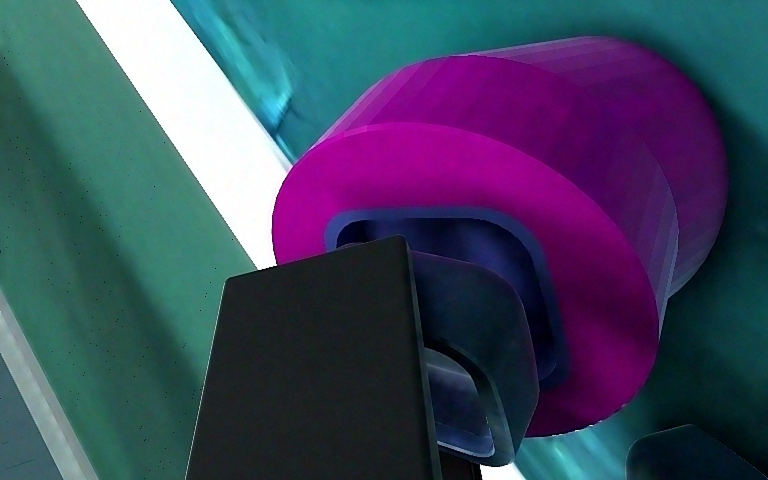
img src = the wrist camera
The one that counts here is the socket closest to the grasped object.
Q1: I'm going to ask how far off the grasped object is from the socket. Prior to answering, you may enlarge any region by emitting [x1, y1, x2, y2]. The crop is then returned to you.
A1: [220, 0, 680, 460]
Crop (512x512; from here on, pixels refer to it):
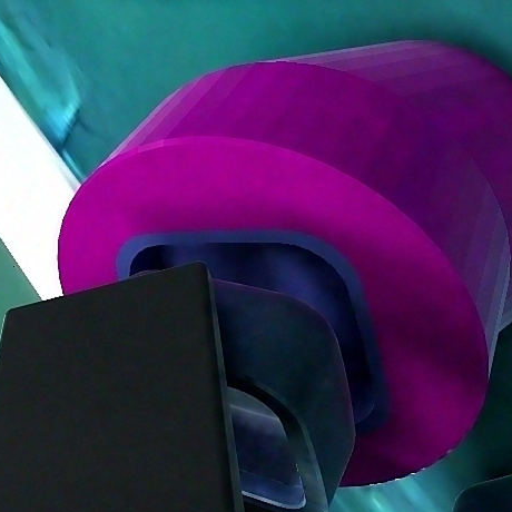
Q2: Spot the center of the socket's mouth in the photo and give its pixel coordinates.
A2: [248, 338]
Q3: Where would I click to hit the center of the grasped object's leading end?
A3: [250, 341]
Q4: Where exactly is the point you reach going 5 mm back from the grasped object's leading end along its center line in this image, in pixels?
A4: [234, 370]
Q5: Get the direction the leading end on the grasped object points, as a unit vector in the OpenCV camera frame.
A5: [0.46, -0.70, 0.55]
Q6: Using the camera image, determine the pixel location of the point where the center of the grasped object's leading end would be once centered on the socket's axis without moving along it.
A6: [236, 361]
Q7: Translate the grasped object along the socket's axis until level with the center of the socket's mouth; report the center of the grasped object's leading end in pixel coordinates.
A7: [262, 318]
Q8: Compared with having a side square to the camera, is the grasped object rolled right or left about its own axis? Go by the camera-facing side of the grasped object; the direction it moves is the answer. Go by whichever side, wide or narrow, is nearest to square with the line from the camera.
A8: left
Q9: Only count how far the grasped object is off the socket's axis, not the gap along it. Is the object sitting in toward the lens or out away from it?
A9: in
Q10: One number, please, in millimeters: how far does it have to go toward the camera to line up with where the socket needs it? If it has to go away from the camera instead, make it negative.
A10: -5.2 mm
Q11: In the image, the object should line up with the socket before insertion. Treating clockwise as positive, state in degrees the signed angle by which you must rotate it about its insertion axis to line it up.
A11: -7°
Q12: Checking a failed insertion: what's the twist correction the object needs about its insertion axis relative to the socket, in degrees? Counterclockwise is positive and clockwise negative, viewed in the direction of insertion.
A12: 7°
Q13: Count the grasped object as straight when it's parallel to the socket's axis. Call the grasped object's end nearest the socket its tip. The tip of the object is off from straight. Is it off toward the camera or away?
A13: toward
